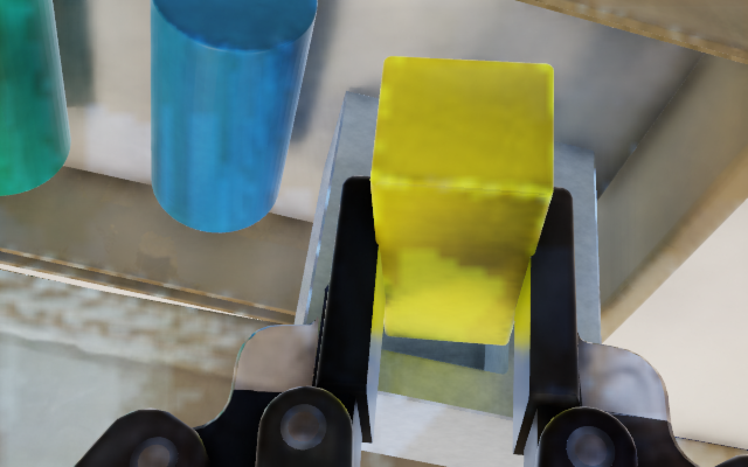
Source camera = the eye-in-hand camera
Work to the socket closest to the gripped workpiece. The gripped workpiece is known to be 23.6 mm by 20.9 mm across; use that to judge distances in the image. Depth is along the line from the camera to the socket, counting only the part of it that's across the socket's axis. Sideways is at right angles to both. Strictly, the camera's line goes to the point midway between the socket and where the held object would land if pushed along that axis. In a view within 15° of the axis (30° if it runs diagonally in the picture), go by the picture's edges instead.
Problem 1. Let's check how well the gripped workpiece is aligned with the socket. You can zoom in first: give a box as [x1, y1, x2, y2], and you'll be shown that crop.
[338, 0, 748, 410]
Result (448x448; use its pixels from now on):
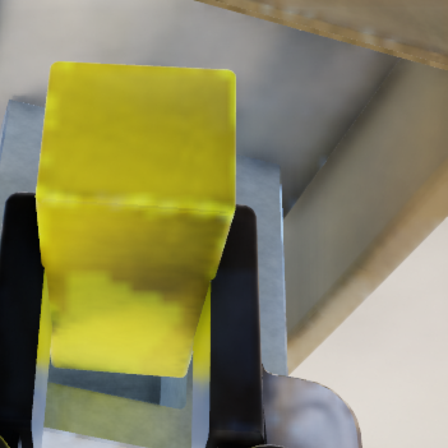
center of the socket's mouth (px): (114, 331)
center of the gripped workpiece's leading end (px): (121, 319)
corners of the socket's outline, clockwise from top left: (47, 257), (189, 288), (185, 410), (31, 378)
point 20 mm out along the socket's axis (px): (148, 275)
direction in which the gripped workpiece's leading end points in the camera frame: [0.04, 0.44, 0.90]
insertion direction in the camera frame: [-0.22, 0.53, 0.82]
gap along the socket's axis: 4 mm
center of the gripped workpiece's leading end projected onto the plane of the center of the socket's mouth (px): (114, 330)
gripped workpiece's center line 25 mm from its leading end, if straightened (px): (167, 244)
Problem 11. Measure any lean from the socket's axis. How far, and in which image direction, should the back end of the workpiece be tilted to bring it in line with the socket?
10° to the right
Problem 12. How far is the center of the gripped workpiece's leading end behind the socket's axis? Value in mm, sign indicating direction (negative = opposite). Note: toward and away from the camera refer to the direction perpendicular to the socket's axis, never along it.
0
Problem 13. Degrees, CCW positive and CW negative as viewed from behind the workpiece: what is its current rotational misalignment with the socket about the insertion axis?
2°
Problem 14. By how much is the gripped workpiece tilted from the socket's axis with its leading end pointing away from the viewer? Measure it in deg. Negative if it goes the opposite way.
+13
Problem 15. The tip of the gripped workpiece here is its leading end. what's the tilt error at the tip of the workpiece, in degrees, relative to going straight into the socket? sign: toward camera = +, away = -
-13°
